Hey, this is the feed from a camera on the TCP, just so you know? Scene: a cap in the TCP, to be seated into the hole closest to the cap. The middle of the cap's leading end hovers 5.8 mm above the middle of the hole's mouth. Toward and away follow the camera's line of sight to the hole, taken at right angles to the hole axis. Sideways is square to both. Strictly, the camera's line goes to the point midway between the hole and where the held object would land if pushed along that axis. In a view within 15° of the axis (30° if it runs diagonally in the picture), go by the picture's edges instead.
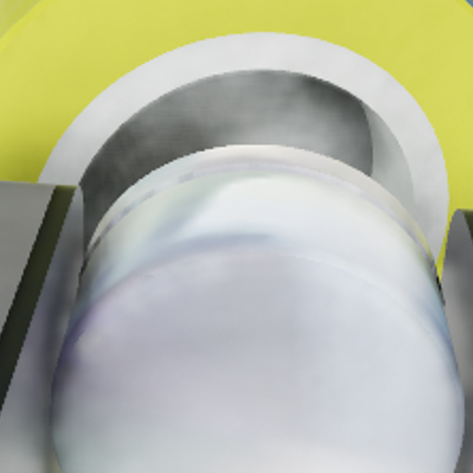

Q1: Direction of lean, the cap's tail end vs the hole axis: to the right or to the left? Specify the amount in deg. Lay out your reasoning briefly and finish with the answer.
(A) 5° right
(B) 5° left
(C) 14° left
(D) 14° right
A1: Leading end at (259, 295)
10 mm back along its center line: (257, 361)
If it were straight, that would be at (291, 361)
The difference has a component of 30.2 px to the left
At about 12.84 px/mm, that's 30.2 / 12.84 = 2.4 mm
Its tail end leans asin(2.4 / 10) = 14° that way, so its leading end points to the right
=> C
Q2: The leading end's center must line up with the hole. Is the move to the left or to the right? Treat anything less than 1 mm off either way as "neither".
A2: Right
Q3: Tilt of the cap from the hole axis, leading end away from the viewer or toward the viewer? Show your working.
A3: Leading end at (259, 295)
10 mm back along its center line: (257, 361)
If it were straight, that would be at (291, 361)
The difference has a component of 12.1 px toward the viewer
At about 10.35 px/mm, that's 12.1 / 10.35 = 1.2 mm
Its tail end leans asin(1.2 / 10) = 7° that way, so its leading end points away from the viewer
=> Away
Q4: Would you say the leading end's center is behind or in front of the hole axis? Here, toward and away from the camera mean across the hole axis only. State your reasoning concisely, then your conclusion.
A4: Leading end at (259, 295), hole at (246, 232)
Gap along the axis ≈ 5.8 mm
Pushed straight in, it lands at (243, 262)
Its miss has a component of 25.1 px away from the viewer
Scale that way ≈ 9.49 px/mm
Offset = 25.1 / 9.49 = 2.6 mm
=> Behind
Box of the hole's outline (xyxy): [66, 70, 414, 381]
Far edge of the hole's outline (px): (309, 362)
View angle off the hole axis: 32°
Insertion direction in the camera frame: [-0.24, -0.36, 0.90]
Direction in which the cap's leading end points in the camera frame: [0.02, -0.36, 0.93]
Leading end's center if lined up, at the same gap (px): (262, 264)
